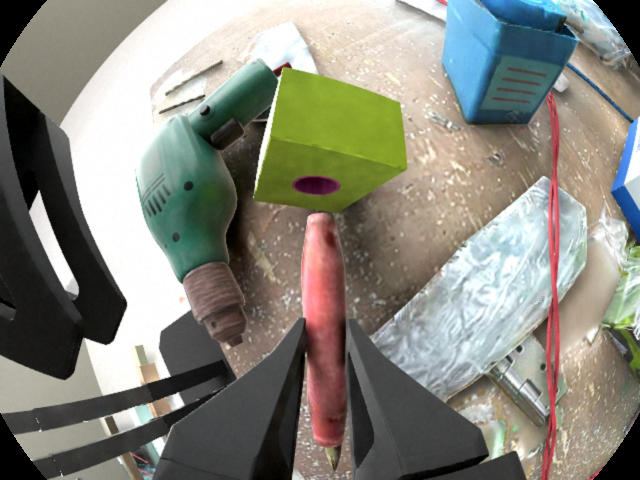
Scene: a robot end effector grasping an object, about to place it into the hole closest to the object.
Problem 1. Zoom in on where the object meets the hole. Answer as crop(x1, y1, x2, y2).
crop(180, 100, 460, 380)
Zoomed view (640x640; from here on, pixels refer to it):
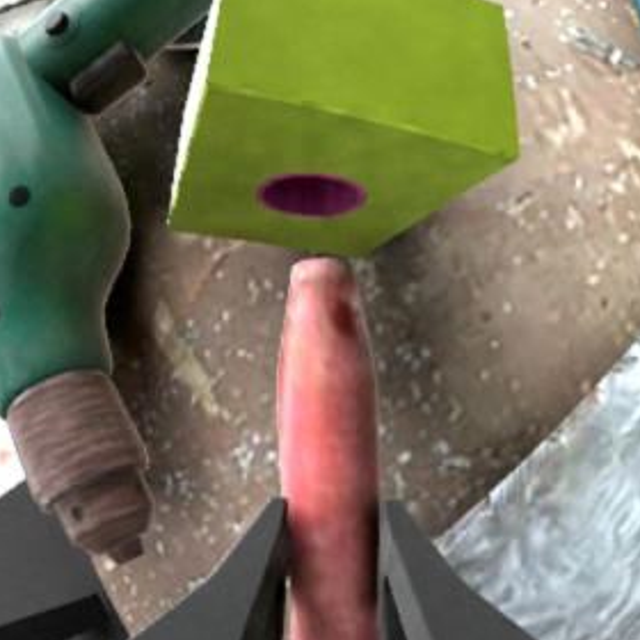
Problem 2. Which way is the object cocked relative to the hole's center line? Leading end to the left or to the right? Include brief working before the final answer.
Leading end at [321, 267]
50 mm back along its center line: [328, 512]
If it were straight, that would be at [307, 512]
The difference has a component of 20.3 px to the right
At about 5.03 px/mm, that's 20.3 / 5.03 = 4.0 mm
Its back end leans asin(4.0 / 50) = 5° that way, so its leading end points to the left
Final answer: left
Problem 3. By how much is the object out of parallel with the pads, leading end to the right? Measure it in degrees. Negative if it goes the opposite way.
-3
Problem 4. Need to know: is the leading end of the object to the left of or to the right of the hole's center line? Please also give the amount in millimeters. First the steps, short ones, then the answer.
Leading end at [321, 267], hole at [310, 197]
Gap along the axis ≈ 15.5 mm
Pushed straight in, it lands at [325, 198]
Its miss has a component of 14.6 px to the right
Scale that way ≈ 4.66 px/mm
Offset = 14.6 / 4.66 = 3.1 mm
Final answer: right, 3.1 mm
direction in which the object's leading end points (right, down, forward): [-0.03, -0.98, 0.18]
